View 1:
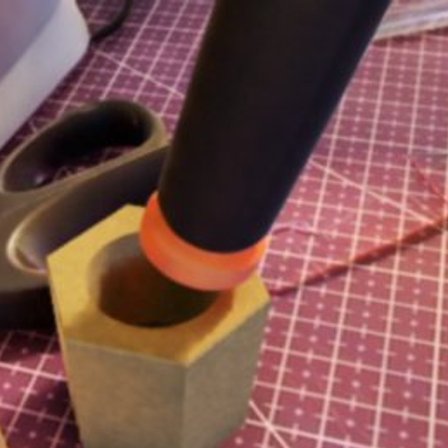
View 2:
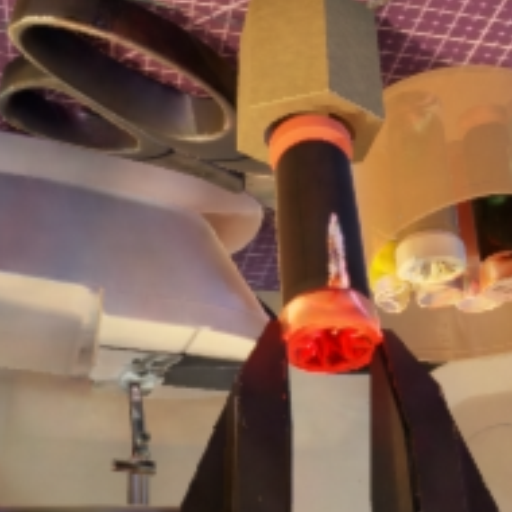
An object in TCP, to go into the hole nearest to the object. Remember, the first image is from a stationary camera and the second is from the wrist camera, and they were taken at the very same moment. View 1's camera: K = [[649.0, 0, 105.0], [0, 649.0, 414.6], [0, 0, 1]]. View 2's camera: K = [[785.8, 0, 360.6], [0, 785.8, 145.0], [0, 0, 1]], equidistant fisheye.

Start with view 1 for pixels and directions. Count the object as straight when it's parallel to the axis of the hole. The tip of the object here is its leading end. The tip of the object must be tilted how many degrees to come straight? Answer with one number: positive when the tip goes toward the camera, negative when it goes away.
+2°

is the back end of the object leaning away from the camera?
no

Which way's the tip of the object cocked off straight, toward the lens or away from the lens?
Away

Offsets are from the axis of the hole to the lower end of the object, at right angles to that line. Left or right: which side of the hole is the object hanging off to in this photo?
right

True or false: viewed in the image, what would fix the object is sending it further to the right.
False

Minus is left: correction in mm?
-6.8 mm

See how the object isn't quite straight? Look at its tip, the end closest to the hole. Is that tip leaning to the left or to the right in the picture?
Left
